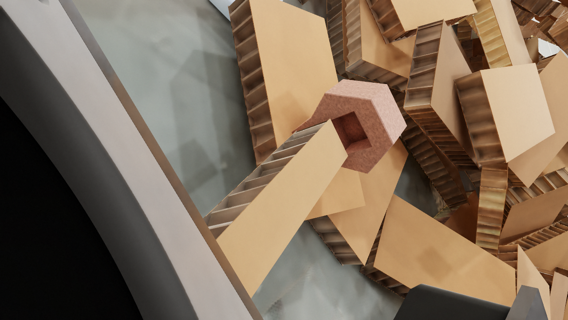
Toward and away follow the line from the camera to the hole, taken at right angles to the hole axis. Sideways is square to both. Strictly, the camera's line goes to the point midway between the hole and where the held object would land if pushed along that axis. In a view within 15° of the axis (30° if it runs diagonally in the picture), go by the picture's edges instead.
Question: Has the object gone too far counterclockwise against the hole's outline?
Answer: No
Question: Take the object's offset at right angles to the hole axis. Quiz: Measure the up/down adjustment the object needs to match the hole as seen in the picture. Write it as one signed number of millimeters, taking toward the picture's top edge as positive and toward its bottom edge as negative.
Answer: -7.6 mm
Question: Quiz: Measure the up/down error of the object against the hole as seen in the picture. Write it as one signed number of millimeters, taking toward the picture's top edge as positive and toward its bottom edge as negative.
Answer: +7.6 mm
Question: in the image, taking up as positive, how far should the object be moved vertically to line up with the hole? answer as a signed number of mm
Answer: -7.6 mm
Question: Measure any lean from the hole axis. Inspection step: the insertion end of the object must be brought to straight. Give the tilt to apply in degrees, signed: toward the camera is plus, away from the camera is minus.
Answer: 6°
